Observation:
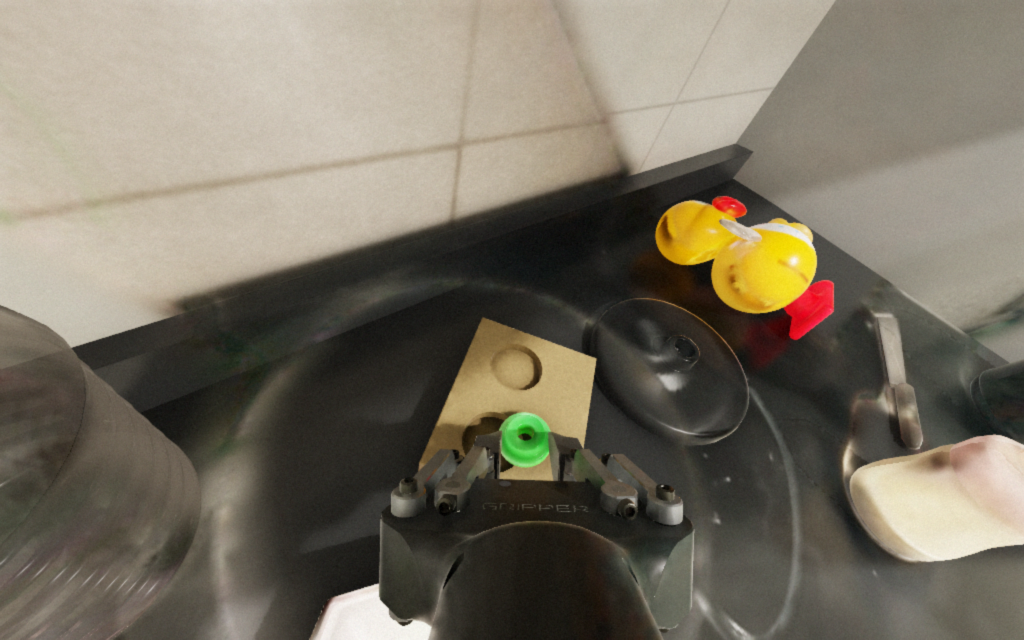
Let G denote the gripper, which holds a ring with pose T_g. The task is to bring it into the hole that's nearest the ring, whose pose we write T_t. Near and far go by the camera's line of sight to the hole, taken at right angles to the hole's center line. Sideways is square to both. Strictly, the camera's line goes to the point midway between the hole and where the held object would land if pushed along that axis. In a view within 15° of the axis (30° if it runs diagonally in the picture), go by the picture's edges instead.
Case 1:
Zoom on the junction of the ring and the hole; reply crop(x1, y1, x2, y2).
crop(440, 340, 660, 560)
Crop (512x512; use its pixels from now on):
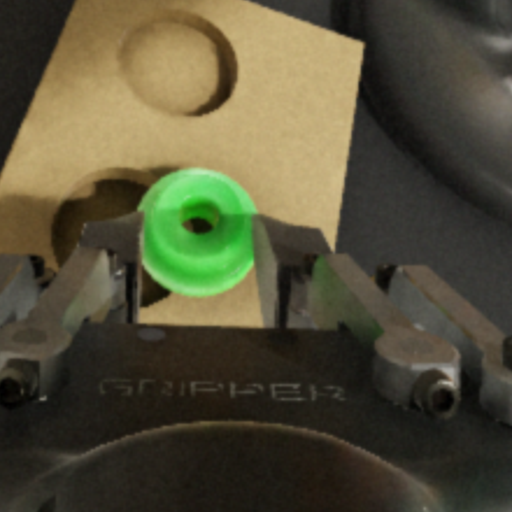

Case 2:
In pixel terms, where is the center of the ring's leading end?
(196, 235)

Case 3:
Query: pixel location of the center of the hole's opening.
(123, 234)

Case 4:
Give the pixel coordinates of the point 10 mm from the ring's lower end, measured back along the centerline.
(198, 219)

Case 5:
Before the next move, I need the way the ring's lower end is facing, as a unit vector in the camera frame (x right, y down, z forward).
[-0.01, 0.65, 0.76]

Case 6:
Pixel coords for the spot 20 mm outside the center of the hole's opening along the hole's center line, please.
(138, 205)

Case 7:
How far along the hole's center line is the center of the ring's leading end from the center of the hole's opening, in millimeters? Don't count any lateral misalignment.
5.4 mm

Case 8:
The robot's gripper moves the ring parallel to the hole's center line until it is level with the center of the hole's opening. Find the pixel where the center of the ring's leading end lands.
(191, 242)

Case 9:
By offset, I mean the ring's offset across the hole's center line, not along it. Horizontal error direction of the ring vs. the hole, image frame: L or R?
R

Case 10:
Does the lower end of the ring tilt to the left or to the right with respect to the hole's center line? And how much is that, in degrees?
12° right

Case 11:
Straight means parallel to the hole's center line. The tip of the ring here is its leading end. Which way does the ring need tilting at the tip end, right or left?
Left
